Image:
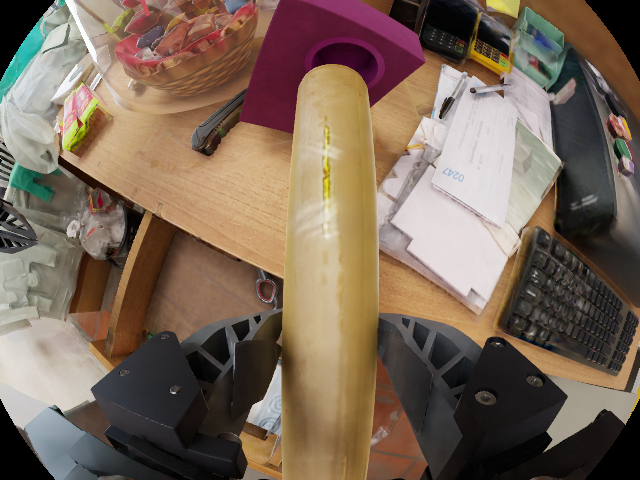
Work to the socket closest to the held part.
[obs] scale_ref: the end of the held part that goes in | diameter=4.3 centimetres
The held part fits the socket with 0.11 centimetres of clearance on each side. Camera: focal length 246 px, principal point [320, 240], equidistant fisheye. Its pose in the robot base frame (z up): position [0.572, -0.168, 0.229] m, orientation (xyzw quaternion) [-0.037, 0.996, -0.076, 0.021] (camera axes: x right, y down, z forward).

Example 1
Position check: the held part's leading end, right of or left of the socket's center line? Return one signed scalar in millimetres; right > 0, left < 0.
-7

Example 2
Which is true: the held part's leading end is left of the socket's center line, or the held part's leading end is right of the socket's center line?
left

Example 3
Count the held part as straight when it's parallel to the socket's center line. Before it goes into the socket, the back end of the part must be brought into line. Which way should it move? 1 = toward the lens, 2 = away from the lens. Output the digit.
2

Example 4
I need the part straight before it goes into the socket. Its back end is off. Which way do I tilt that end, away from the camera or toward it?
Away from the camera.

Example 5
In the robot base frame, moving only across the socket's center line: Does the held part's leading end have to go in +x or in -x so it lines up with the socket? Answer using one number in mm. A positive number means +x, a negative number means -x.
-7

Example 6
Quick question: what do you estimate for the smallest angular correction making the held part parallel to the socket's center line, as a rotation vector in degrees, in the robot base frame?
[-3, 0, -3]

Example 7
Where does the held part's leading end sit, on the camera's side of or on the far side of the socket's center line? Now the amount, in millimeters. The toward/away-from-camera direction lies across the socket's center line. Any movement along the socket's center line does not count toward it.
0 mm
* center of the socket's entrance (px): [344, 67]
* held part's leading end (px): [332, 88]
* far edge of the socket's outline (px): [342, 89]
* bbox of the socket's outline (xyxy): [311, 42, 378, 89]
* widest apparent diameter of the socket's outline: 67 px
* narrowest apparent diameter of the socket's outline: 46 px
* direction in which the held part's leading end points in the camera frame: [0.03, -0.98, 0.20]
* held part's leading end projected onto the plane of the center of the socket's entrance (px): [334, 66]
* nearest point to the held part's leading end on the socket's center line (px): [343, 89]
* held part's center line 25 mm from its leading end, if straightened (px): [330, 117]
